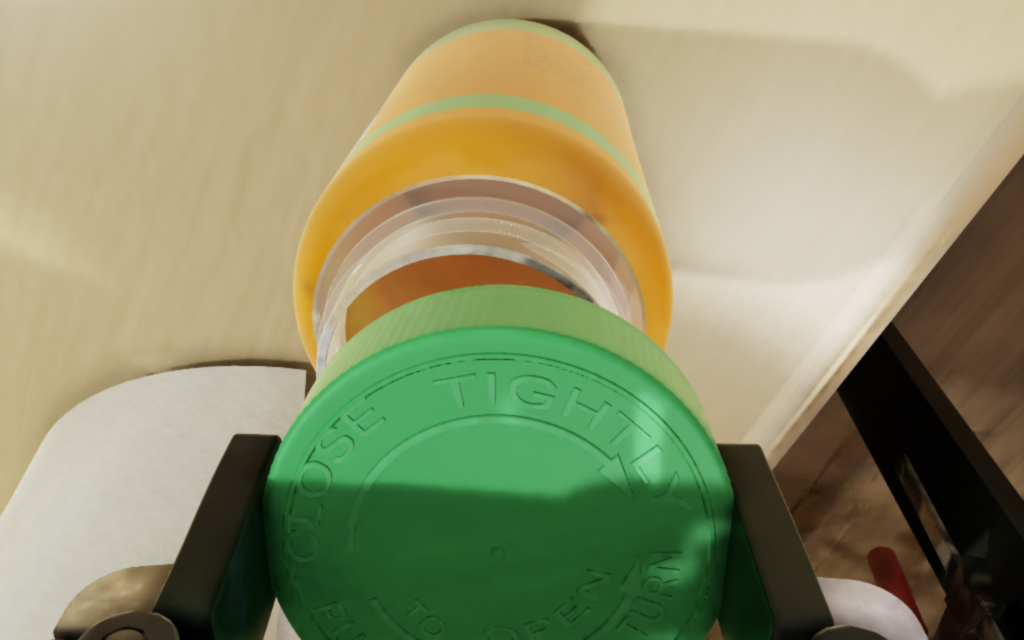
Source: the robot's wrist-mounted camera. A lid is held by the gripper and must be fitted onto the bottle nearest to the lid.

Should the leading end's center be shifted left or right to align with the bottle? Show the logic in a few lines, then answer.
Leading end at (502, 487), bottle at (471, 389)
Gap along the axis ≈ 30.0 mm
Pushed straight on, it lands at (510, 389)
Its miss has a component of 38.3 px right
Scale that way ≈ 5.1 px/mm
Offset = 38.3 / 5.1 = 7.5 mm
=> Left

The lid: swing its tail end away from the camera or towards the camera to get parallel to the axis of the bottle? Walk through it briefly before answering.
If it were straight, the lid would be seen about 39° from end-on
It's seen about 31° from end-on
Its tail end leans 39 - 31 = 8° towards the camera, so its leading end points away from the camera
=> Away

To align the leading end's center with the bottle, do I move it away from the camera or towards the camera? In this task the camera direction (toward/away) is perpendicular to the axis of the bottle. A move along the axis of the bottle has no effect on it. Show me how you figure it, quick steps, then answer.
Leading end at (502, 487), bottle at (471, 389)
Gap along the axis ≈ 30.0 mm
Pushed straight on, it lands at (510, 389)
Its miss has a component of 3.9 px towards the camera
Scale that way ≈ 4.31 px/mm
Offset = 3.9 / 4.31 = 0.9 mm
=> Away

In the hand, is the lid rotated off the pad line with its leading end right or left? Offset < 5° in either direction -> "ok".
ok

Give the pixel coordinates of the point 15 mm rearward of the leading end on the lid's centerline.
(498, 539)

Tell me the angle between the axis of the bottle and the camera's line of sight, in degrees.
33°

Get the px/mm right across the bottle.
5.1

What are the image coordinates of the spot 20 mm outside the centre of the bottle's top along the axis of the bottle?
(462, 450)

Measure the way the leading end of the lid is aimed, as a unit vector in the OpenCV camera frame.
[0.03, -0.34, 0.94]

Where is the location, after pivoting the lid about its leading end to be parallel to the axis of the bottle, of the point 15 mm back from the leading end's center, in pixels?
(497, 551)

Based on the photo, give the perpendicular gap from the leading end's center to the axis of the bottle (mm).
7.6 mm
